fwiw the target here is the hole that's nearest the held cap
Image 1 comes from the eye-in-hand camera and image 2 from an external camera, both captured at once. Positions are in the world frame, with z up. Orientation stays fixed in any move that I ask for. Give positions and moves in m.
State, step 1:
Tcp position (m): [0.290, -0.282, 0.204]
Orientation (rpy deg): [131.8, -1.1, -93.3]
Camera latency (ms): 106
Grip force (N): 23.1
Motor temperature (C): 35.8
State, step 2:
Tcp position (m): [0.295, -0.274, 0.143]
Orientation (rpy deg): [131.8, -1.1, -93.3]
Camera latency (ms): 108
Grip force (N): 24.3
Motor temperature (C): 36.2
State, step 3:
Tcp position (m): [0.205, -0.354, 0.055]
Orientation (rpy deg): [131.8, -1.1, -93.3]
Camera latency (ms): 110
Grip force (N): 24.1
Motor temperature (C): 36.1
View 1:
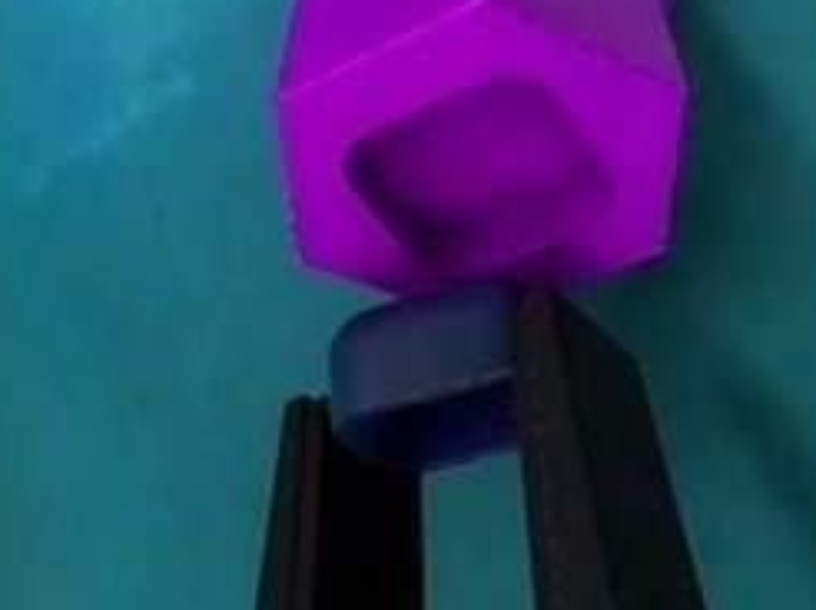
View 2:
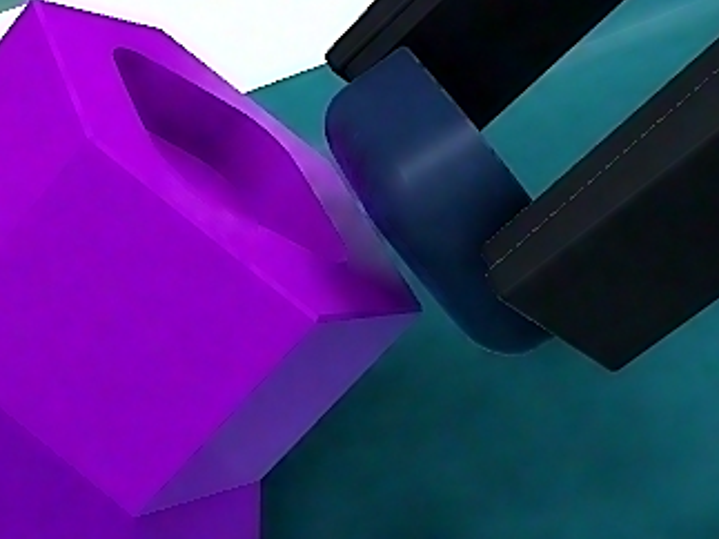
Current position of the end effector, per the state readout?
[0.205, -0.354, 0.055]
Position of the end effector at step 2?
[0.295, -0.274, 0.143]
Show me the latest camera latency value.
110 ms
